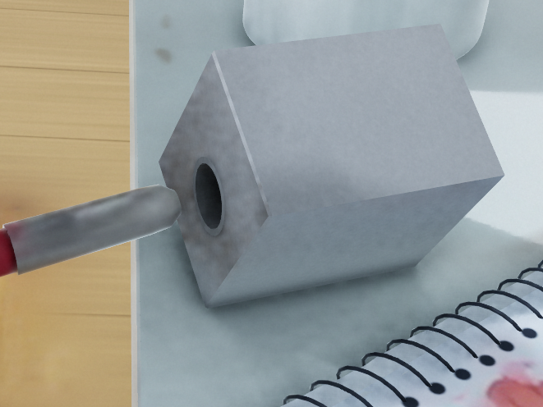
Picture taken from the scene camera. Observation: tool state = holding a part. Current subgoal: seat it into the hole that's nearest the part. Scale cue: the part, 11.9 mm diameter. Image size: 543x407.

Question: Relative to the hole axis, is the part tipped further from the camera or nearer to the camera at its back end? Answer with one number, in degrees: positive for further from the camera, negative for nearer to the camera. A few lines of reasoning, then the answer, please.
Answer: If it were straight, the part would be seen about 70° from end-on
It's seen about 75° from end-on
Its back end leans 75 - 70 = 5° further from the camera, so its leading end points nearer to the camera
Answer: 5
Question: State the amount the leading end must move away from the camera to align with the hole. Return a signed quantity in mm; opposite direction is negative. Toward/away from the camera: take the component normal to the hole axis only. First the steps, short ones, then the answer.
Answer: Leading end at [179, 201], hole at [208, 196]
Gap along the axis ≈ 7.2 mm
Pushed straight in, it lands at [207, 196]
Its miss has a component of 0.9 px further from the camera
Scale that way ≈ 1.54 px/mm
Offset = 0.9 / 1.54 = 0.6 mm
Answer: -0.6
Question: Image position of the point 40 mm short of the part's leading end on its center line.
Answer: [13, 249]
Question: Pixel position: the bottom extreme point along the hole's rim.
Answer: [213, 229]
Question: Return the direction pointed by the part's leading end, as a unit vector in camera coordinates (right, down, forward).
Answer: [0.91, -0.27, 0.30]
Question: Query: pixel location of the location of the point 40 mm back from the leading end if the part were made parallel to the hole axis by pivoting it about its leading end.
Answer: [11, 229]
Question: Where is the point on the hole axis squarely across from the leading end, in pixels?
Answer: [179, 201]
